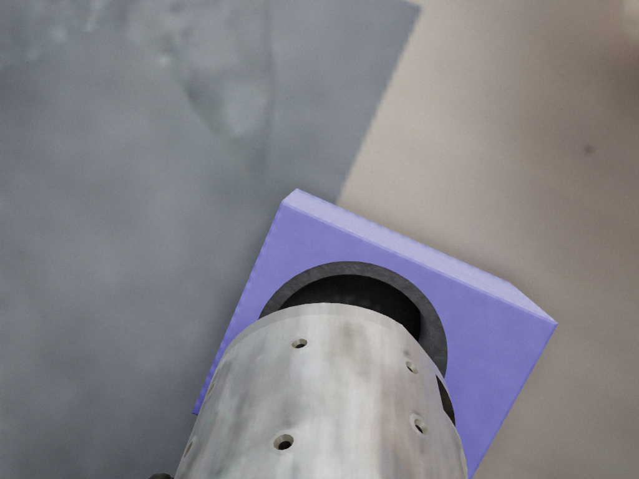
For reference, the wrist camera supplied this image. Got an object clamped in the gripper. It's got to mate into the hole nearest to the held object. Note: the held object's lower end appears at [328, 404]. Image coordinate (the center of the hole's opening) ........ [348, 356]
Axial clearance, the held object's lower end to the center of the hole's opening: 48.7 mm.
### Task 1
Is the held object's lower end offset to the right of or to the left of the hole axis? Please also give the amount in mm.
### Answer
Left, 5 mm
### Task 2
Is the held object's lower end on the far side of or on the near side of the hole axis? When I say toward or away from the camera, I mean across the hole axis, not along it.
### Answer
Near side
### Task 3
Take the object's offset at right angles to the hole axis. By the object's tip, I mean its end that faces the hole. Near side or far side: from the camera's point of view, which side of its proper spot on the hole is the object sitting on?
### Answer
Near side
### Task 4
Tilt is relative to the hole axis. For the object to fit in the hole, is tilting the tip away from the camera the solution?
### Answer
Yes
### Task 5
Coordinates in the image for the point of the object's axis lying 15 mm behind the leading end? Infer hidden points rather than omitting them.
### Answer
[325, 455]
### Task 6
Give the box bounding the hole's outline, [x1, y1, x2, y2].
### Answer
[264, 274, 434, 434]
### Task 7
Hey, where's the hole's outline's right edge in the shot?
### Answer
[434, 359]
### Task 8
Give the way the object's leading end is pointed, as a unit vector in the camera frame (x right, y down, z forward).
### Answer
[0.06, -0.41, 0.91]
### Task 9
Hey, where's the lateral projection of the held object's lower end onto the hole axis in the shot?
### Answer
[349, 440]
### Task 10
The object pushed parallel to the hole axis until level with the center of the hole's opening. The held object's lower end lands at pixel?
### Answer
[334, 330]
